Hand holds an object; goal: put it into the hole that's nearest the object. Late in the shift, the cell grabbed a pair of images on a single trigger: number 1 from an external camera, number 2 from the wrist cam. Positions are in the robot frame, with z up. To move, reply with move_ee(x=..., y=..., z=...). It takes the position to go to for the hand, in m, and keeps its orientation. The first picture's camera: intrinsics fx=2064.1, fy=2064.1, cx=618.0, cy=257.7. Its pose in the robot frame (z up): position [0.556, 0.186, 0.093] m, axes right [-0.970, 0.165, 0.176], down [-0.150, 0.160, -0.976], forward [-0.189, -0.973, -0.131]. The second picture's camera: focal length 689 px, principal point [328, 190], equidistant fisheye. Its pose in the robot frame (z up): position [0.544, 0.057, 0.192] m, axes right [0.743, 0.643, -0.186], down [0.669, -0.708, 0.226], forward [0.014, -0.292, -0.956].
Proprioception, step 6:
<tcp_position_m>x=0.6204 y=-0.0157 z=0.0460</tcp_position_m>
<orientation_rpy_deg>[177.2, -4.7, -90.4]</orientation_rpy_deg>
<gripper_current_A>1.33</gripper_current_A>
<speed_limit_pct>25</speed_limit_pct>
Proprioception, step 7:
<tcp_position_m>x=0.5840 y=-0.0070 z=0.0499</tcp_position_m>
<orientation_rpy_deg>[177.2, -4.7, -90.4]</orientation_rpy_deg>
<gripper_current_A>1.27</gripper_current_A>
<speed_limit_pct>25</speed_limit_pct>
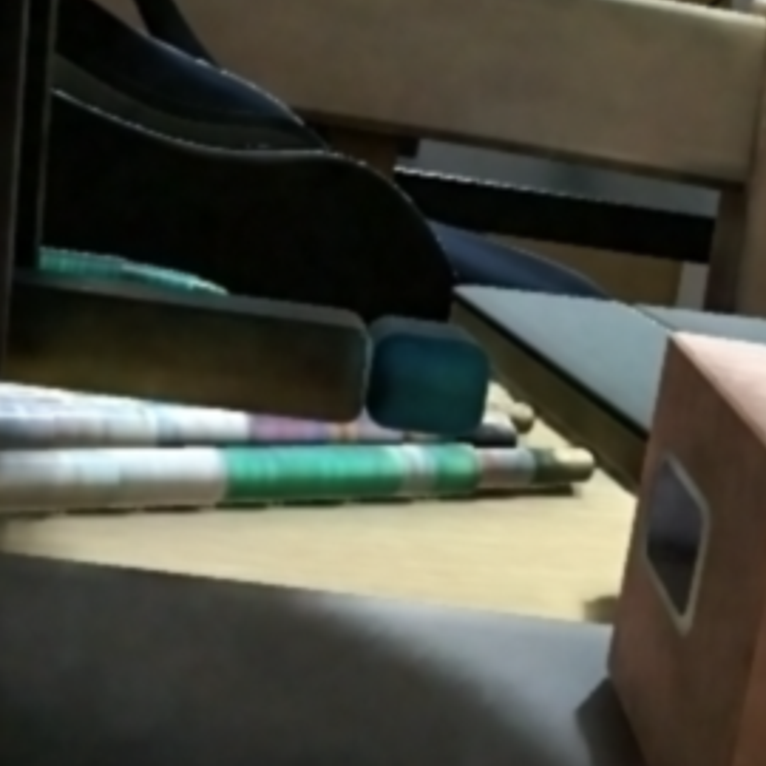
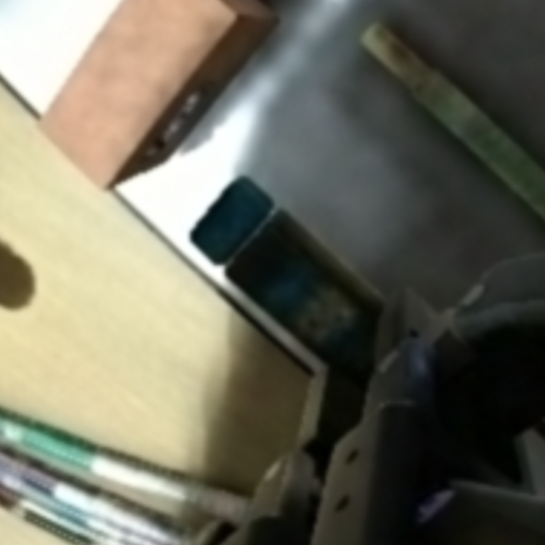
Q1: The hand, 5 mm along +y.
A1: move_ee(x=0.5840, y=-0.0020, z=0.0499)
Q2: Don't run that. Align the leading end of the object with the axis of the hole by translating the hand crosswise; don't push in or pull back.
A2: move_ee(x=0.5840, y=-0.0027, z=0.0387)
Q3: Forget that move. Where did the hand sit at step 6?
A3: x=0.6204 y=-0.0157 z=0.0460
